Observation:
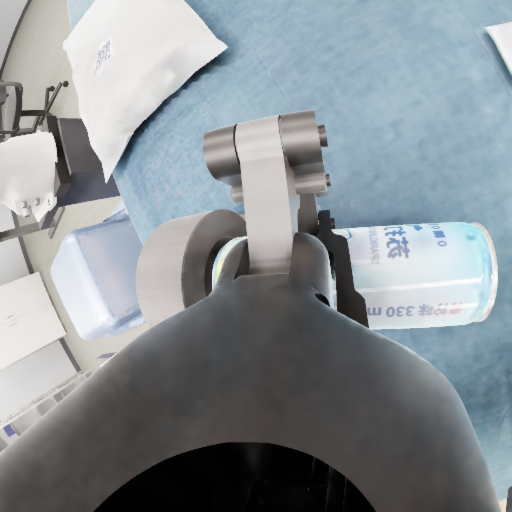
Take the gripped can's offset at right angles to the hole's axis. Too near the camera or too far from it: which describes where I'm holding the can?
Too near the camera.
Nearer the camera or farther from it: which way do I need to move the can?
Farther from it.
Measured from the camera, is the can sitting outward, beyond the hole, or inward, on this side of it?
Inward
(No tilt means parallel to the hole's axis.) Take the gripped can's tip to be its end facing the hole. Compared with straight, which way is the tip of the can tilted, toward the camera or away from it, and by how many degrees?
Toward the camera, 5°
